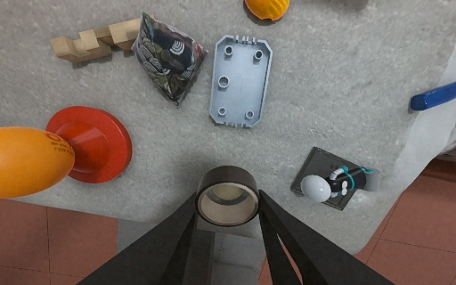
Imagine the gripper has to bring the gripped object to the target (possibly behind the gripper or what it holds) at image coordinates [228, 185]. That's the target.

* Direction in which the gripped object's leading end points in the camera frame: [-0.01, -0.42, 0.91]
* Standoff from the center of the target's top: 7.6 mm
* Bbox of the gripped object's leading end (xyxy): [199, 165, 256, 208]
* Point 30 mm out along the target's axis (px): (228, 207)
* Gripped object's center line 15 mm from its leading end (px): (228, 204)
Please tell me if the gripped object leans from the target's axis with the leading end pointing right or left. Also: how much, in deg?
Right, 1°
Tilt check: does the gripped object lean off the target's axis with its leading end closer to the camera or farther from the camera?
Closer
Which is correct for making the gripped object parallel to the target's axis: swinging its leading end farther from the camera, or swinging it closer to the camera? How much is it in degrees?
Farther, 14°
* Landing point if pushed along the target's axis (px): (227, 184)
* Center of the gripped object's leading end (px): (227, 189)
